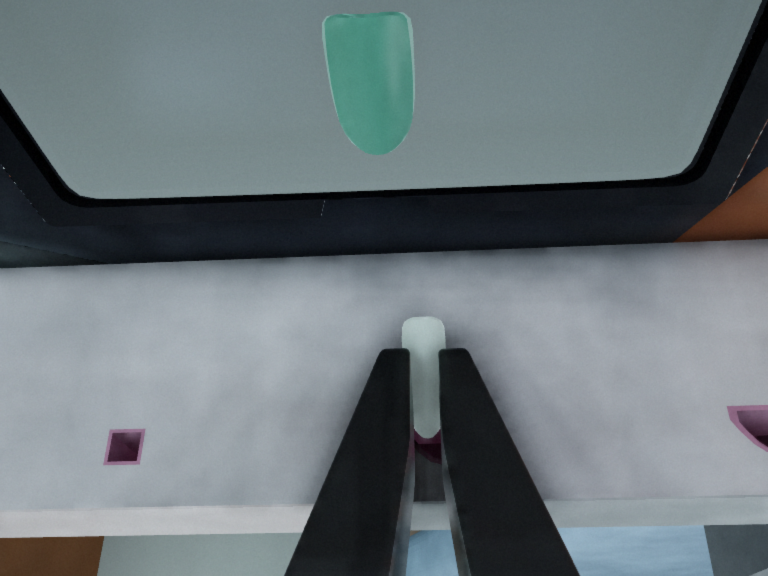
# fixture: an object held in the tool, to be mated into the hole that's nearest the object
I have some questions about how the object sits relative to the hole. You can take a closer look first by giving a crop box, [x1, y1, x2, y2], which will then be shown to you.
[290, 260, 520, 490]
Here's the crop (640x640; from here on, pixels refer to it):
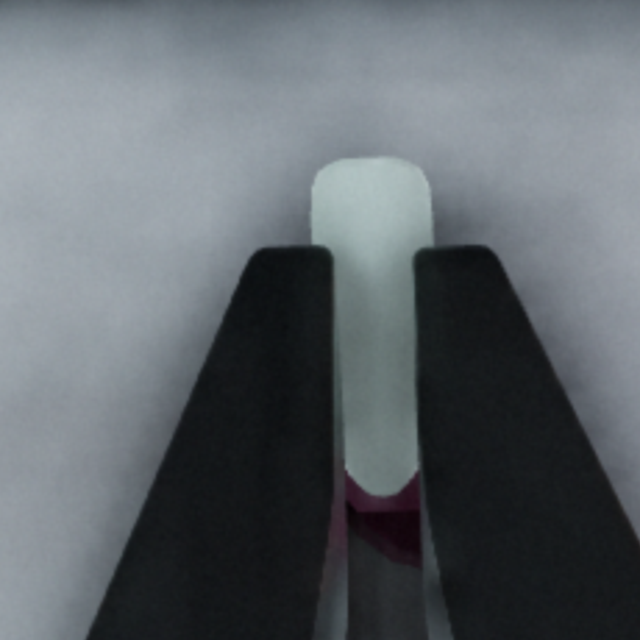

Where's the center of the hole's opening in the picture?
(427, 497)

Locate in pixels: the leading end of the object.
(383, 490)

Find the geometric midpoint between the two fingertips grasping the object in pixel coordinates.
(388, 268)

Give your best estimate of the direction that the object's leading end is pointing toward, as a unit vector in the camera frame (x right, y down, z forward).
[0.06, 0.82, 0.57]

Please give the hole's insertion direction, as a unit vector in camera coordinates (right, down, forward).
[0.07, 0.51, 0.86]

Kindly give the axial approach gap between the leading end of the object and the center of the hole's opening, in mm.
1

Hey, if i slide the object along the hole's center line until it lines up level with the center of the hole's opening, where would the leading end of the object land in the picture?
(383, 497)

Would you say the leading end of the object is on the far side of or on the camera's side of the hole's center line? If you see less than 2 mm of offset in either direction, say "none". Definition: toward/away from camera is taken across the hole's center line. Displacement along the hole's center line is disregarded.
none

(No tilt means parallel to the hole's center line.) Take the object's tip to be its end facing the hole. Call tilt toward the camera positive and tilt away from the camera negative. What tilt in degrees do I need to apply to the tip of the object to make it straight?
-24.7°

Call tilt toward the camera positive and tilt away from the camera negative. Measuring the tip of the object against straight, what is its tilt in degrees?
+24.7°

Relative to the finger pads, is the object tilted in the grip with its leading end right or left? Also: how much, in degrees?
0.1 degrees right

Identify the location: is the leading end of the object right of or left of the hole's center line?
left
